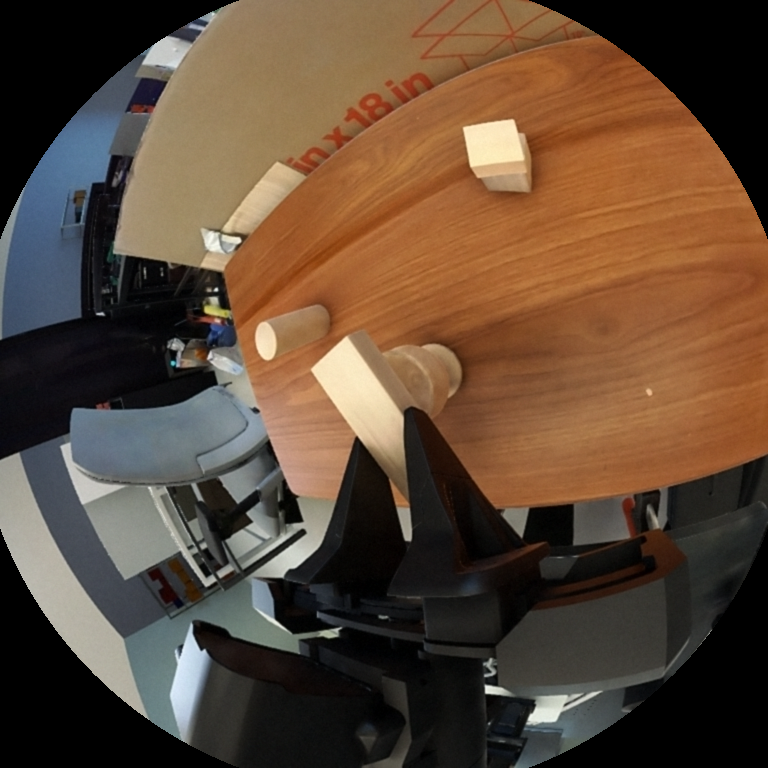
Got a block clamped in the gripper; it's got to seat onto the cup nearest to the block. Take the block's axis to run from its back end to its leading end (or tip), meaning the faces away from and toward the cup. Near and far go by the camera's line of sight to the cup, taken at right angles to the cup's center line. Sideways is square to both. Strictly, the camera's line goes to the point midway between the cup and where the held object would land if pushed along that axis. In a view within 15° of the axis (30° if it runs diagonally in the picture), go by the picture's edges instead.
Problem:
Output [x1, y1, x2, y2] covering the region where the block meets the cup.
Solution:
[270, 270, 540, 540]
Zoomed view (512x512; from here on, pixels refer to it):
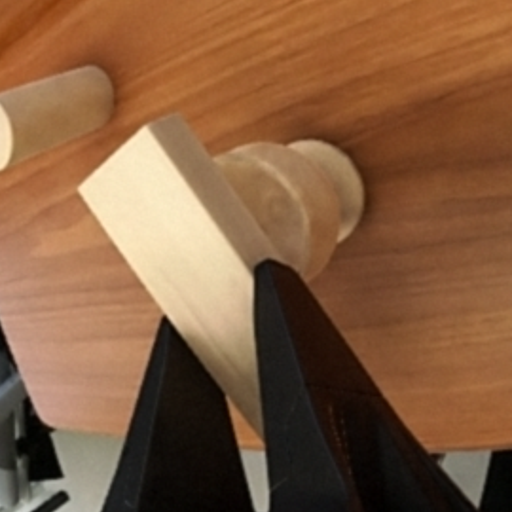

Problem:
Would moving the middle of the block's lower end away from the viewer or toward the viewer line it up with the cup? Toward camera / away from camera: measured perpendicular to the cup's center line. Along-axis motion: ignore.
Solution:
Away

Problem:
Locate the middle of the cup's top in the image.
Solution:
[237, 233]

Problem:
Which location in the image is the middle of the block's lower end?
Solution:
[244, 286]

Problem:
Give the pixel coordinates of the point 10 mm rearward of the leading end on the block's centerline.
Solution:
[227, 306]

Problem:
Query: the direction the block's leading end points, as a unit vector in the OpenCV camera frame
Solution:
[0.46, -0.36, 0.81]

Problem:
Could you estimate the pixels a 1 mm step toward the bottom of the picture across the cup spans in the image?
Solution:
3.4

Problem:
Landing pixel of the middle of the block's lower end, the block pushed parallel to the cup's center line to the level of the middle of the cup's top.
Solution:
[277, 264]

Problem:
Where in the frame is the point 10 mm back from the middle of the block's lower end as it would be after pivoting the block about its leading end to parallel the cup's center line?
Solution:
[223, 301]
